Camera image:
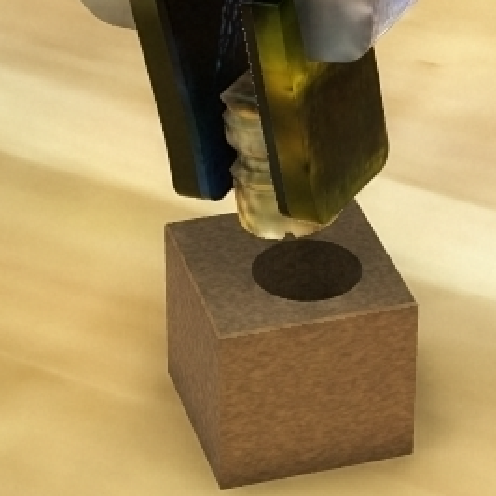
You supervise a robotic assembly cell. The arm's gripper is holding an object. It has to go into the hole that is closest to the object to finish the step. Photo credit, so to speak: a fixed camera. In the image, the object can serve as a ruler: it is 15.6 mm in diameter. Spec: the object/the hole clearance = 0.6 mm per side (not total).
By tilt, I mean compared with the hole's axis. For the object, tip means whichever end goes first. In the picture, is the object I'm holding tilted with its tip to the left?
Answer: No
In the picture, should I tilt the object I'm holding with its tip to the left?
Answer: Yes
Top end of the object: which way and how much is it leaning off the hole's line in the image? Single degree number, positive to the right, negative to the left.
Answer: -9°
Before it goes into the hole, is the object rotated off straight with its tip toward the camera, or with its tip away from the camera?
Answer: It's rotated with its tip toward the camera.
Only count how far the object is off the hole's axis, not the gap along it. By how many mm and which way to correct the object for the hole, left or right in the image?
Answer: 2 mm right
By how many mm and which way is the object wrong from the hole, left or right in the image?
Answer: 2 mm left
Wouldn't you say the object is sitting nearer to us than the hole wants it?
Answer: Yes
